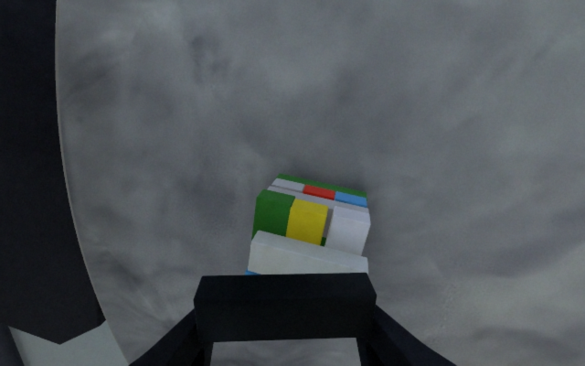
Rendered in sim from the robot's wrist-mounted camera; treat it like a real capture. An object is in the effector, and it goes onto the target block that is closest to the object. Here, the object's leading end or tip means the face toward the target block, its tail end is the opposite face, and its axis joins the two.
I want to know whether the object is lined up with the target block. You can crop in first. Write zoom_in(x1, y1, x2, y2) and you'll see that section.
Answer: zoom_in(140, 96, 410, 366)
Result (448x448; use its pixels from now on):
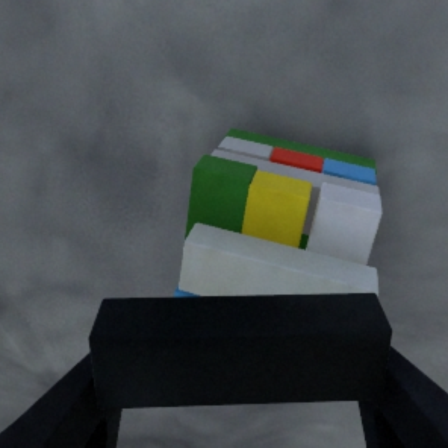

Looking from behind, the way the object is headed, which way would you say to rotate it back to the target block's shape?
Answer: Clockwise.

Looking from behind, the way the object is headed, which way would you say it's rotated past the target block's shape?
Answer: Counterclockwise.

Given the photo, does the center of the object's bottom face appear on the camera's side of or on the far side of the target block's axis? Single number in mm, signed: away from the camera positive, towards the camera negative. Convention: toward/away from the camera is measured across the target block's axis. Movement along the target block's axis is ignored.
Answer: +2

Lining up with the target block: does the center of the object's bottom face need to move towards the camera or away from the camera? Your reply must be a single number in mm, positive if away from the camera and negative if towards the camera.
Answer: -2

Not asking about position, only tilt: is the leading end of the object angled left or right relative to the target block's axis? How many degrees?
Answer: Left, 14 degrees

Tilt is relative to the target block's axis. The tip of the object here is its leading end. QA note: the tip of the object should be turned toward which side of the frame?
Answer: Right

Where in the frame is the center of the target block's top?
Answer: (274, 216)

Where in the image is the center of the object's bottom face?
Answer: (241, 328)

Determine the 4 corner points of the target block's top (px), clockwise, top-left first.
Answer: (248, 183), (311, 197), (299, 248), (240, 234)

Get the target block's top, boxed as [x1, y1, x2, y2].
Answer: [240, 183, 311, 248]

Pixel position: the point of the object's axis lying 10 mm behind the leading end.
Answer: (242, 370)

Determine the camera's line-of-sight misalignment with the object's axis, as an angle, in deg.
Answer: 42 degrees

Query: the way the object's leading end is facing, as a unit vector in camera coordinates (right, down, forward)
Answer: [-0.05, -0.36, 0.93]

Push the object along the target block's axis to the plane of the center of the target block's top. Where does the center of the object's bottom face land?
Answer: (272, 223)

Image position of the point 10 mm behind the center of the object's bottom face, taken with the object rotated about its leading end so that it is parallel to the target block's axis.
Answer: (228, 369)
